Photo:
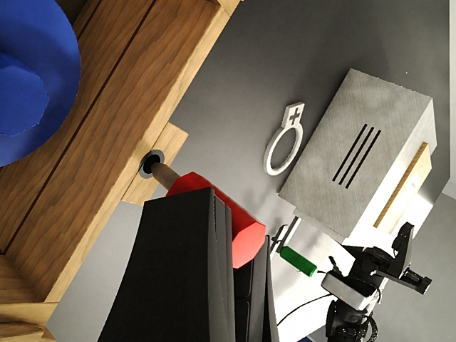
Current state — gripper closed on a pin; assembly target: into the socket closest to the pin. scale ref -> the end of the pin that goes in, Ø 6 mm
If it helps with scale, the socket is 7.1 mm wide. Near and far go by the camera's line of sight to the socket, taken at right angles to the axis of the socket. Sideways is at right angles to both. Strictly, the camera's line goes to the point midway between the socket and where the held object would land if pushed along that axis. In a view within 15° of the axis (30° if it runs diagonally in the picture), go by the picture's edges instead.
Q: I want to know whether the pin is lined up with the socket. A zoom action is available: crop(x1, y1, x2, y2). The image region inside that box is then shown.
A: crop(130, 130, 230, 230)
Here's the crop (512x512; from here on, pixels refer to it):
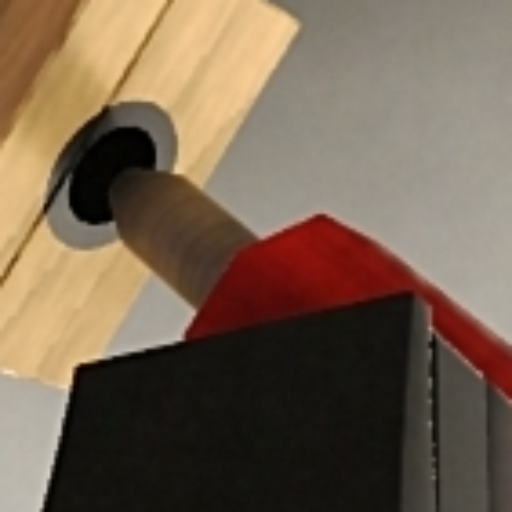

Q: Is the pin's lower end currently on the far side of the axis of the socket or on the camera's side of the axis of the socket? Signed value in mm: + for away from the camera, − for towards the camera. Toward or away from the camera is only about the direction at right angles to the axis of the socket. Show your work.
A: Leading end at [126, 186], socket at [113, 175]
Gap along the axis ≈ 0.9 mm
Pushed straight in, it lands at [117, 180]
Its miss has a component of 5.9 px away from the camera
Scale that way ≈ 9.9 px/mm
Offset = 5.9 / 9.9 = 0.6 mm
So: +0.6

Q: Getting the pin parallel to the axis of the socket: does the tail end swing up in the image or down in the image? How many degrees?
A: 4 degrees up

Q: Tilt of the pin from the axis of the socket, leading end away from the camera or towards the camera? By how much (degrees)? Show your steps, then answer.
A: Leading end at [126, 186]
10 mm back along its center line: [210, 259]
If it were straight, that would be at [227, 258]
The difference has a component of 12.4 px towards the camera
At about 9.46 px/mm, that's 12.4 / 9.46 = 1.3 mm
Its tail end leans asin(1.3 / 10) = 7° that way, so its leading end points away from the camera
So: 7 degrees away
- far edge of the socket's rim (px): [142, 196]
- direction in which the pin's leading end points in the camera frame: [-0.64, -0.46, 0.62]
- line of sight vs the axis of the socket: 50 degrees
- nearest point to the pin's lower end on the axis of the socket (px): [122, 182]
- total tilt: 8 degrees
